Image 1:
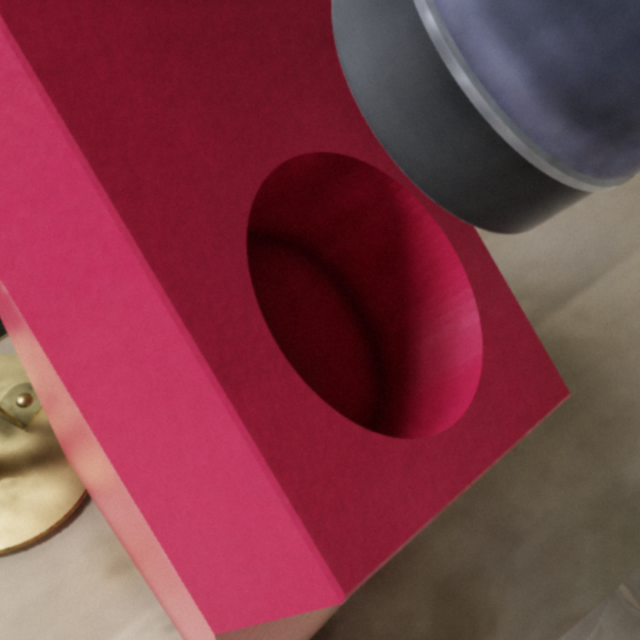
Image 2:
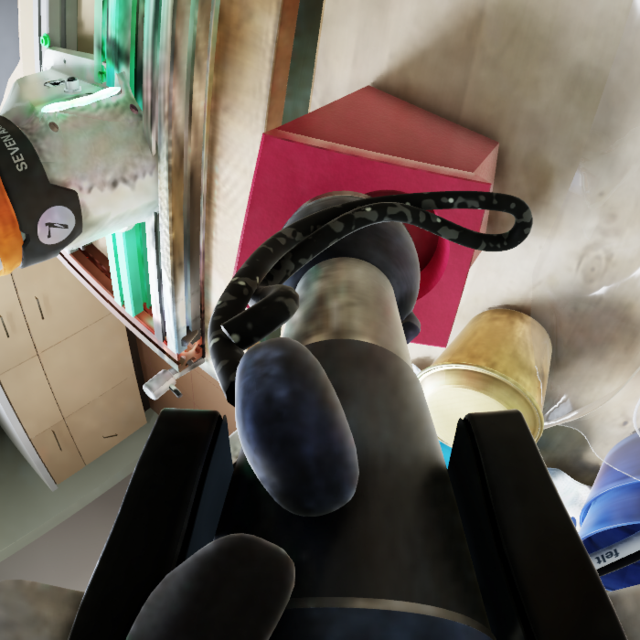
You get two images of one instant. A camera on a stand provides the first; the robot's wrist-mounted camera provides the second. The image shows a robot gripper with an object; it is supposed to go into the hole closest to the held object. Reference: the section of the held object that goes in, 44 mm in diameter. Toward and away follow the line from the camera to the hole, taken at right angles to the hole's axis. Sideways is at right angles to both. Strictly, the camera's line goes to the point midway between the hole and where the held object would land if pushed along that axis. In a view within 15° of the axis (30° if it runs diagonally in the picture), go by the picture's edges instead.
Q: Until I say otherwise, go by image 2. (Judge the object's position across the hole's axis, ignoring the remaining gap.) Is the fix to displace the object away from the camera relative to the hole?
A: Yes

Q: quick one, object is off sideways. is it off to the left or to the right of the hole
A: to the left

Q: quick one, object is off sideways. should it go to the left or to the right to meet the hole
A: to the right

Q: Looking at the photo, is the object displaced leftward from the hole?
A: Yes
